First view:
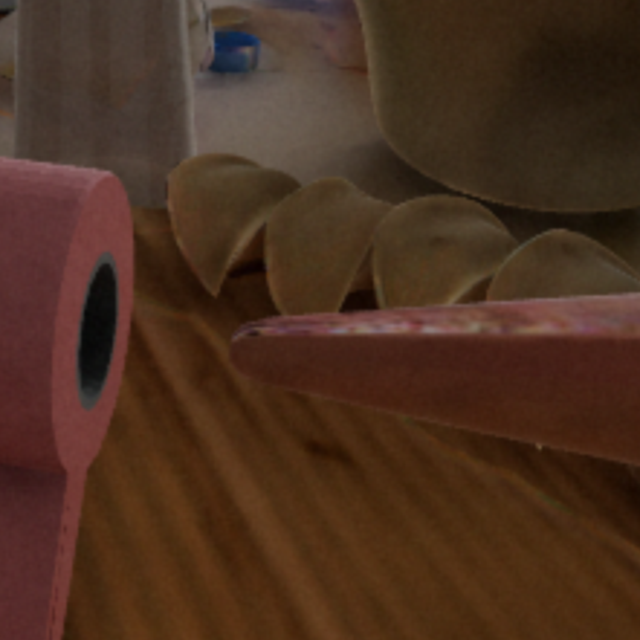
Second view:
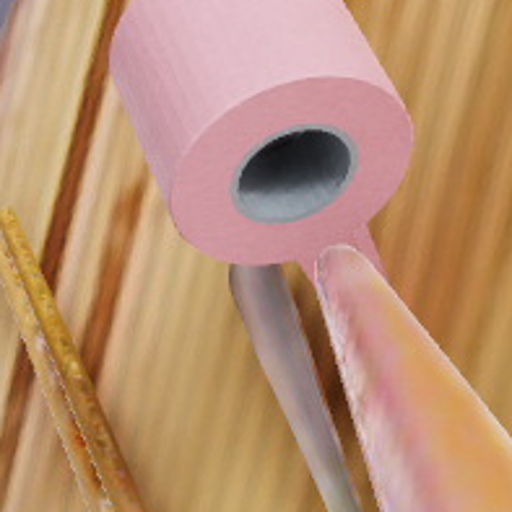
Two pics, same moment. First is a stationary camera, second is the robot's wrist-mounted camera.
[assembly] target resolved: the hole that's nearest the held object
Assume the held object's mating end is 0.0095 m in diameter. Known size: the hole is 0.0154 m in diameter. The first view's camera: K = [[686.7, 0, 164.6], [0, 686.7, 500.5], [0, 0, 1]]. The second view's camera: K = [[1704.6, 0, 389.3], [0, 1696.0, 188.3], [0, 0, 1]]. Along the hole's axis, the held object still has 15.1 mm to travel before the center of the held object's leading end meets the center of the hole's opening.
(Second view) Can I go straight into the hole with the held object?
No. Swing the held object's rear end 5 degrees away from the camera, pivoting on its leading end. Then guide it straight in.
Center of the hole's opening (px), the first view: (99, 333)
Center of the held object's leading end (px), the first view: (230, 348)
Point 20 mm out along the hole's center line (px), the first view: (273, 360)
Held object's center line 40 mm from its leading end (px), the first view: (615, 377)
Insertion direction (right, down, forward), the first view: [-0.98, -0.18, 0.12]
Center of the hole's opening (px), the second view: (294, 174)
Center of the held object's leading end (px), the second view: (332, 254)
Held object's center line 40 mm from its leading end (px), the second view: (456, 496)
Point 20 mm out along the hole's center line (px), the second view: (350, 283)
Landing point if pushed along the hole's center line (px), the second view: (291, 173)
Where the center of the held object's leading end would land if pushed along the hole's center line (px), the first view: (99, 328)
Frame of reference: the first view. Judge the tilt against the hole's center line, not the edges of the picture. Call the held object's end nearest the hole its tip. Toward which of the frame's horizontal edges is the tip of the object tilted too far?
Toward the bottom edge
